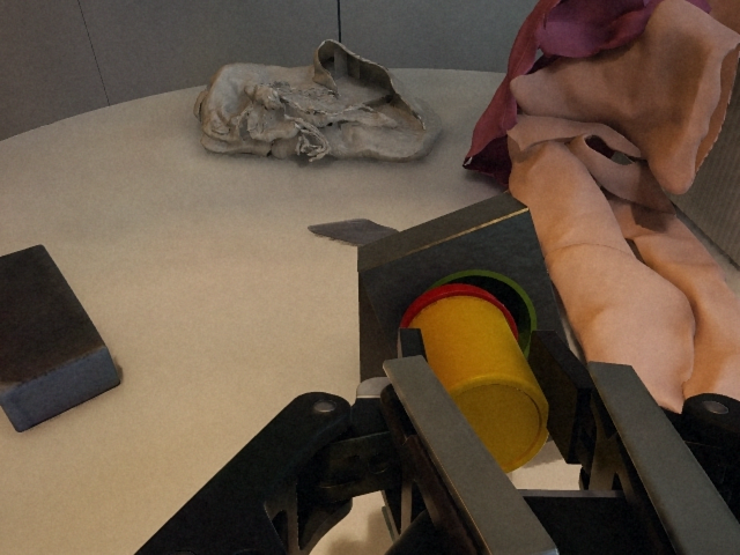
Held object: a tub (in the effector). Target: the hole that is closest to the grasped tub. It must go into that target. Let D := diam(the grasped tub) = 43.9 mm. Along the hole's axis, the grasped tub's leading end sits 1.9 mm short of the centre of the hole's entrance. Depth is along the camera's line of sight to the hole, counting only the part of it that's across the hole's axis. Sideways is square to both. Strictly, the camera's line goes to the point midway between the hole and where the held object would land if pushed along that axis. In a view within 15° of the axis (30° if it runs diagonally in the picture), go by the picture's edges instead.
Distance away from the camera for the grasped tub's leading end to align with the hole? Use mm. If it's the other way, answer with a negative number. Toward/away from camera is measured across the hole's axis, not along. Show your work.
Leading end at (453, 333), hole at (471, 331)
Gap along the axis ≈ 1.9 mm
Pushed straight in, it lands at (452, 331)
Its miss has a component of 7.4 px towards the camera
Scale that way ≈ 2.37 px/mm
Offset = 7.4 / 2.37 = 3.1 mm
Answer: 3.1
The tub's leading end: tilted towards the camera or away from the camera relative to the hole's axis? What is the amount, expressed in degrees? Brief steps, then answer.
If it were straight, the tub would be seen about 27° from end-on
It's seen about 30° from end-on
Its tail end leans 30 - 27 = 3° away from the camera, so its leading end points towards the camera
Answer: Towards, 3°
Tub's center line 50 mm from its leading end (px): (483, 414)
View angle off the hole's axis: 27°
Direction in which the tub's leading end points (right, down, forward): [-0.03, -0.38, 0.92]
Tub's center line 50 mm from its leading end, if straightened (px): (481, 405)
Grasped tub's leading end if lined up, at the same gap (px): (472, 333)
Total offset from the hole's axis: 7.5 mm
